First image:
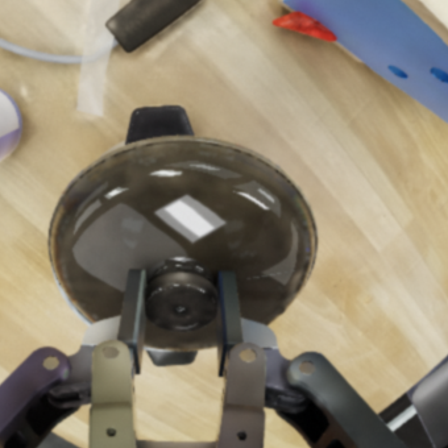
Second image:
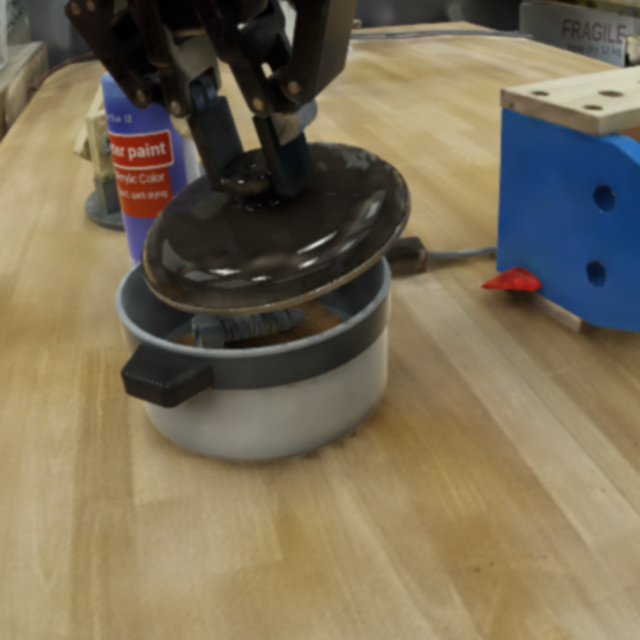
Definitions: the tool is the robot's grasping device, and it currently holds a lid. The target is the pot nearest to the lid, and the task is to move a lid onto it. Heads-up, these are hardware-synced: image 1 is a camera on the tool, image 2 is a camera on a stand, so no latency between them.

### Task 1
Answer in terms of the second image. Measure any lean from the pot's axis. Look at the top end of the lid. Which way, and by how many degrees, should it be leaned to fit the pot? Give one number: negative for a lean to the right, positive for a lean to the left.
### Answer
-11°
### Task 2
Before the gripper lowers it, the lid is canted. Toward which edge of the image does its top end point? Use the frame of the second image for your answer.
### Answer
Left
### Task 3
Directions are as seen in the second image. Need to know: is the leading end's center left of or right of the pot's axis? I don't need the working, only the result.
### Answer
Right
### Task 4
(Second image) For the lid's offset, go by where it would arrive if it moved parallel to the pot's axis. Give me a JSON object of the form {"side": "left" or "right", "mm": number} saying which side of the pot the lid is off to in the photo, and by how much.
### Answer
{"side": "right", "mm": 12.4}
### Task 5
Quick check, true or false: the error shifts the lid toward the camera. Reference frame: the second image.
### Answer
False
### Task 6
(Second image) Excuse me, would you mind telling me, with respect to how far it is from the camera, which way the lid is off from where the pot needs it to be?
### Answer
Too far from the camera
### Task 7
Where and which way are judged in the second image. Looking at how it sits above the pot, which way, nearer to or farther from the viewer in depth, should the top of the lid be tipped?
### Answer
Away from the viewer
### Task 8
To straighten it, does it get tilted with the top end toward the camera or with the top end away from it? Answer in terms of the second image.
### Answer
Top away
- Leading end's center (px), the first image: (183, 259)
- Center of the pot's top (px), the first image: (168, 262)
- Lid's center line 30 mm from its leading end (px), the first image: (182, 307)
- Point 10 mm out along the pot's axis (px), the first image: (169, 272)
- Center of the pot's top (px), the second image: (251, 275)
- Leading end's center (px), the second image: (274, 225)
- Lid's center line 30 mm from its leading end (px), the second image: (254, 168)
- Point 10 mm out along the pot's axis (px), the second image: (249, 255)
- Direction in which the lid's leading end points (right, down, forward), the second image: [0.24, 0.82, 0.52]
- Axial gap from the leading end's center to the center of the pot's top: 0.0205 m
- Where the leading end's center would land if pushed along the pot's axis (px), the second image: (278, 266)
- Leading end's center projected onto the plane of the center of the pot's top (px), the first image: (179, 240)
